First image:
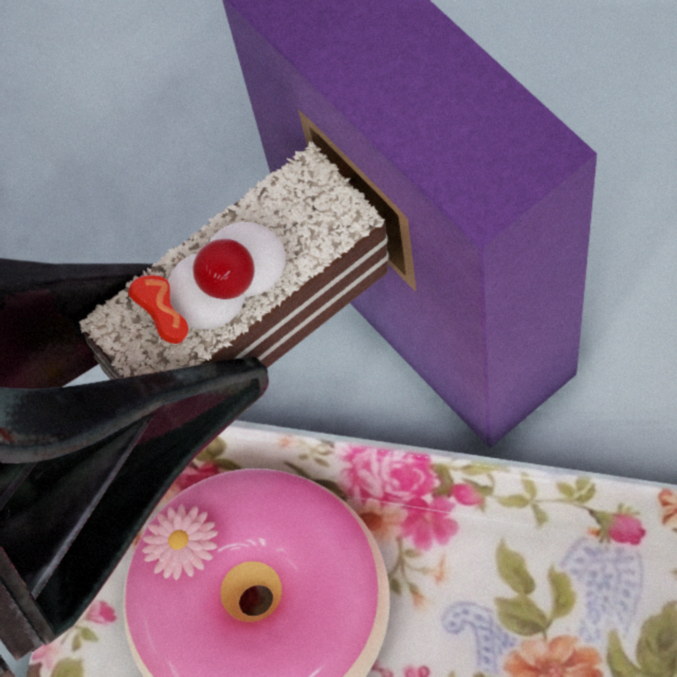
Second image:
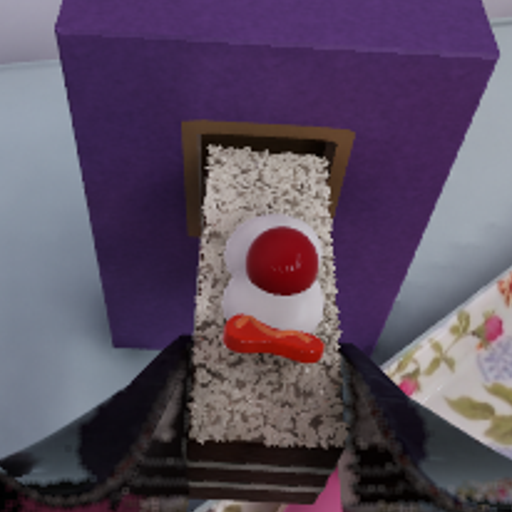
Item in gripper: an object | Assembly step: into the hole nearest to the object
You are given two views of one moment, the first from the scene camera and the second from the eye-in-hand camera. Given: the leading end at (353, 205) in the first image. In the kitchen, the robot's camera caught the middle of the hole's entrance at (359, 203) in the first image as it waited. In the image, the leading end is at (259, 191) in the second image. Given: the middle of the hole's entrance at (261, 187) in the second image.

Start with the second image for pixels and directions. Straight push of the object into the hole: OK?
No. Twist the object 3 degrees counterclockwise, as seen from its tail end. Then push it straight in.

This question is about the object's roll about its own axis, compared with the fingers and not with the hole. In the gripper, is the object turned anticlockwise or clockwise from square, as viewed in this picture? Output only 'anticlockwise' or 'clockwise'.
clockwise

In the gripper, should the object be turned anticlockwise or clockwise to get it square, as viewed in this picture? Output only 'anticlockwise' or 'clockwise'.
anticlockwise
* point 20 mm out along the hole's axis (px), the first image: (296, 252)
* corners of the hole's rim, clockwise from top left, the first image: (309, 125), (398, 214), (406, 277), (324, 193)
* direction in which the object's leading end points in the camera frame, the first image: [0.77, -0.61, 0.20]
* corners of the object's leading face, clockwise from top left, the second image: (206, 140), (328, 152), (305, 235), (199, 226)
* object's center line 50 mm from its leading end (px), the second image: (259, 368)
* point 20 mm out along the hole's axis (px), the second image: (262, 250)
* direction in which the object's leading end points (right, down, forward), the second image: [0.01, -0.78, 0.62]
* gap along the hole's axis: 0.0014 m
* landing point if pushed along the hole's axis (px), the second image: (259, 187)
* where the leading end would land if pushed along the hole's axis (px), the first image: (357, 202)
